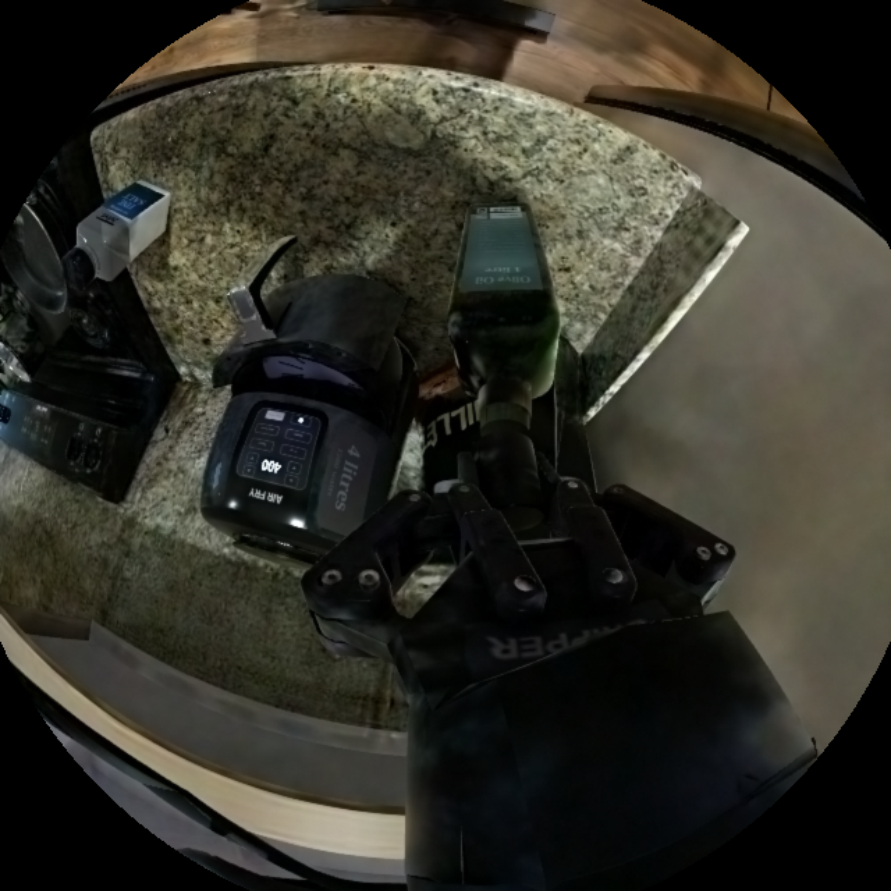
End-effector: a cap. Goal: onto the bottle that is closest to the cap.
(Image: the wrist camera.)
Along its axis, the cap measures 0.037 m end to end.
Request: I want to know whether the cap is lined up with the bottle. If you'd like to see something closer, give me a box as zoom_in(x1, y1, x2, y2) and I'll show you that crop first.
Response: zoom_in(360, 320, 610, 570)
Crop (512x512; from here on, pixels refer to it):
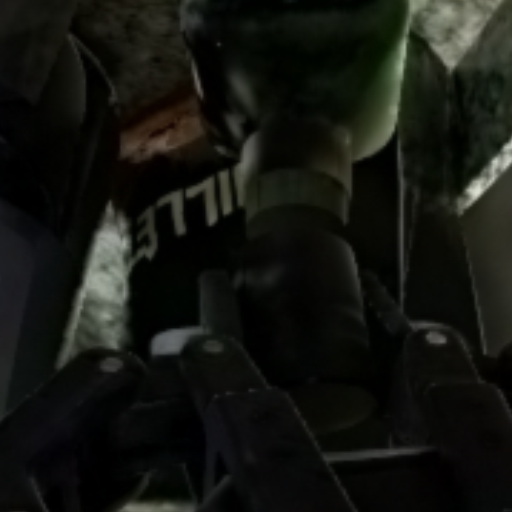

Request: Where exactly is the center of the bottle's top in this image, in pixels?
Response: (296, 233)

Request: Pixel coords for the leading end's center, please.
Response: (290, 267)

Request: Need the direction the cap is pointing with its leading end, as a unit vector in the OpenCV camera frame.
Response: [-0.02, -0.81, 0.59]

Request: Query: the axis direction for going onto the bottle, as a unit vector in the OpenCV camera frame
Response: [0.11, -0.86, 0.50]

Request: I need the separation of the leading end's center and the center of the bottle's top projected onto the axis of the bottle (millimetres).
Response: 19

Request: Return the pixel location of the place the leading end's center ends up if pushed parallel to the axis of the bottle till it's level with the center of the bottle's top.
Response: (291, 204)

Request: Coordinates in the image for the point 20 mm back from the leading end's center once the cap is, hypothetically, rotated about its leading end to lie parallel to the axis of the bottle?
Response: (288, 344)

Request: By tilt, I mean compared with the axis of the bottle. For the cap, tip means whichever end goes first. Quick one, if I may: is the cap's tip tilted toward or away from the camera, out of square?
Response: Away

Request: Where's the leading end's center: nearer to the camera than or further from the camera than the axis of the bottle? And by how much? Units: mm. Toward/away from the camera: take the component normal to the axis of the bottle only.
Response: 13 mm nearer

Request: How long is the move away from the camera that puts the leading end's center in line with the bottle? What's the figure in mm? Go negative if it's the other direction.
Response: 13

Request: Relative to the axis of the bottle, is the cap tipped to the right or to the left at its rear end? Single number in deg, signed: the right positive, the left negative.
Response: 8

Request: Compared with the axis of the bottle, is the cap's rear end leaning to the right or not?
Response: Yes

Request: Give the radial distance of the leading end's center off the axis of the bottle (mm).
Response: 13
